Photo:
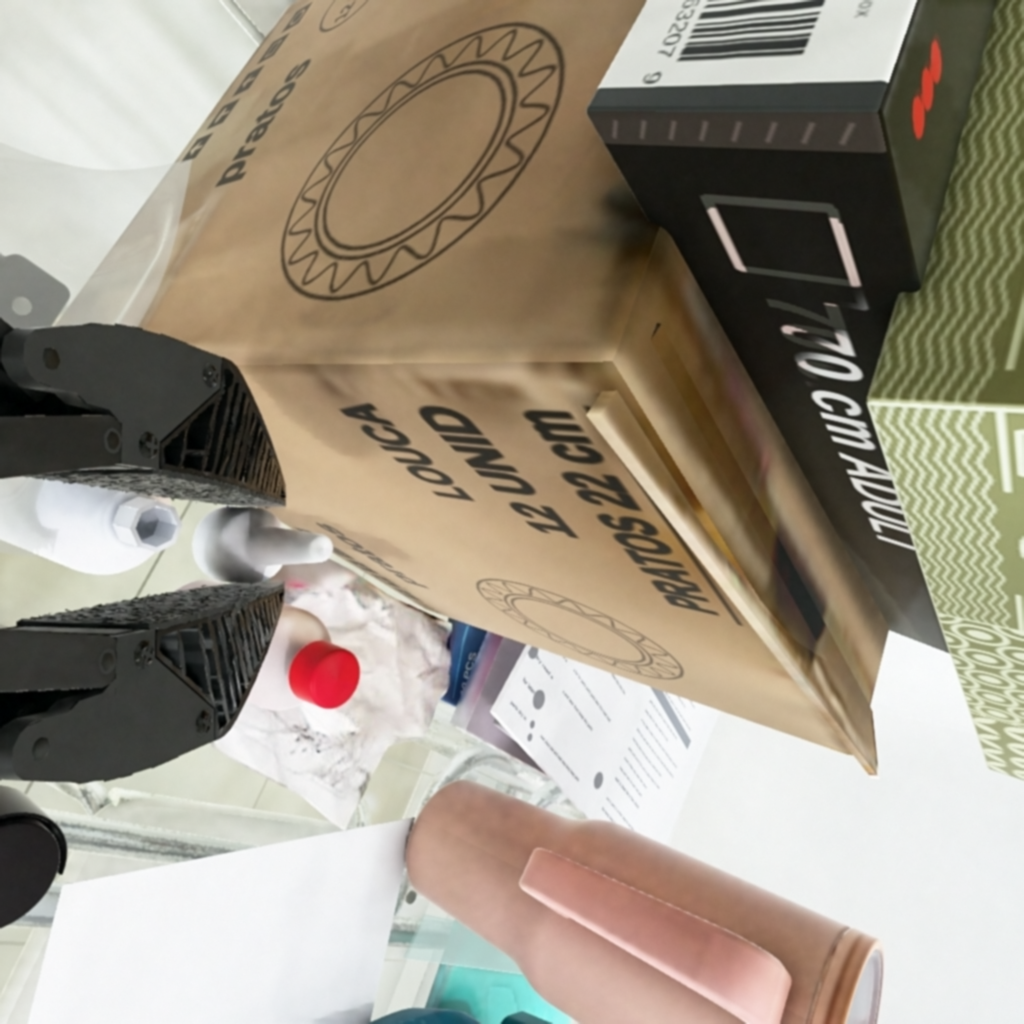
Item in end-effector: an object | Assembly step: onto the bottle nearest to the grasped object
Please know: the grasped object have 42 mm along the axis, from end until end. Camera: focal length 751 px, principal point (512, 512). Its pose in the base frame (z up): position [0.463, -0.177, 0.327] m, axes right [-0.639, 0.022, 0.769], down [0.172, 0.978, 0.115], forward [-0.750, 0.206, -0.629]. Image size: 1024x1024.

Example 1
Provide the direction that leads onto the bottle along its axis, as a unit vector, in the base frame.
[0.00, 0.00, -1.00]

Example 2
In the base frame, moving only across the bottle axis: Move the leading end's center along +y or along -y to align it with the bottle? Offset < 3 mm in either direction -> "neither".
neither

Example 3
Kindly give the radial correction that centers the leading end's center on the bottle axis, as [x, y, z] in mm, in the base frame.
[2.1, -0.6, 0.0]

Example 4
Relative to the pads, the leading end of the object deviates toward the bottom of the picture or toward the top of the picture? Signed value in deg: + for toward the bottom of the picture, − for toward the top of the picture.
0

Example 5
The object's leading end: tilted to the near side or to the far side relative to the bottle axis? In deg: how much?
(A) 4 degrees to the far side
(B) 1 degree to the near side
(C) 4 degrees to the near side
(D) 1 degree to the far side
A

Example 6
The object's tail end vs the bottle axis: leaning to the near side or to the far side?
Near side

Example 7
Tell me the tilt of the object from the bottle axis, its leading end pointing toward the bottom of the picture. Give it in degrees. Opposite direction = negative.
6

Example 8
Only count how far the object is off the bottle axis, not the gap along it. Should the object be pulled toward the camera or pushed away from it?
pulled

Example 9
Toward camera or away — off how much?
2.2 mm away from the camera.
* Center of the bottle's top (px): (156, 526)
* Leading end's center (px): (227, 544)
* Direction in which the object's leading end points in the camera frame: [-0.75, 0.01, 0.66]
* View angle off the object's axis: 28 degrees
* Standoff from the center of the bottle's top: 33.9 mm
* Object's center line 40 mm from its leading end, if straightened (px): (321, 569)
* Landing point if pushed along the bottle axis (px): (164, 527)
